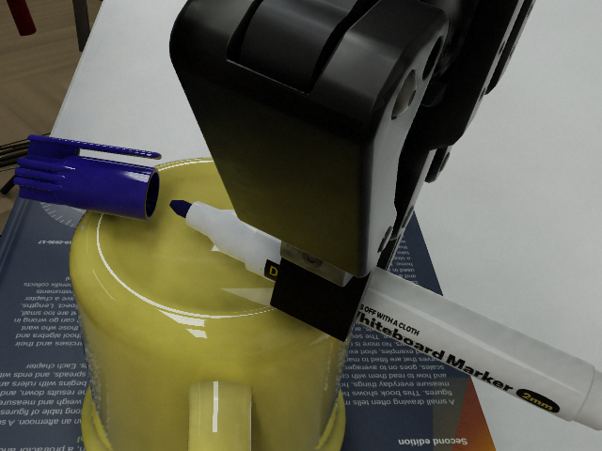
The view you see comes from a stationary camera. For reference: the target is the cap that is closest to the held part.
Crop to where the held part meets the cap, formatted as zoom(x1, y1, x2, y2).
zoom(100, 120, 300, 320)
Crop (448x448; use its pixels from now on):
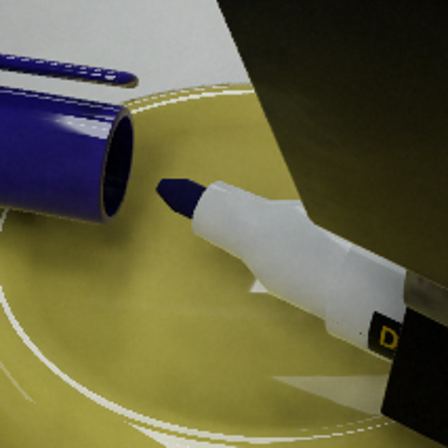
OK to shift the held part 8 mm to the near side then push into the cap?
No. That move goes the wrong way. Tilt the held part's rear end 14 deg toward the top of the picture and 14 deg to the far side, pivoting on its leading end. Move the held part 8 mm to the far side. Then slide it straight in.
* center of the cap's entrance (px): [118, 166]
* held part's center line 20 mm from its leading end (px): [296, 248]
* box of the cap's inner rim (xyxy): [103, 116, 132, 216]
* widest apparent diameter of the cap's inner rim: 102 px
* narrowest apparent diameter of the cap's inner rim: 24 px
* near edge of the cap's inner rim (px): [105, 164]
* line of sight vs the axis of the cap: 76 deg
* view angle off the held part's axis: 64 deg
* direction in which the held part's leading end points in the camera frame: [-0.88, -0.40, 0.26]
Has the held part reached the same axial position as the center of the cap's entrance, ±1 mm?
no
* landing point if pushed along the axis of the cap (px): [100, 174]
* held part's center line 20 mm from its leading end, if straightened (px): [316, 211]
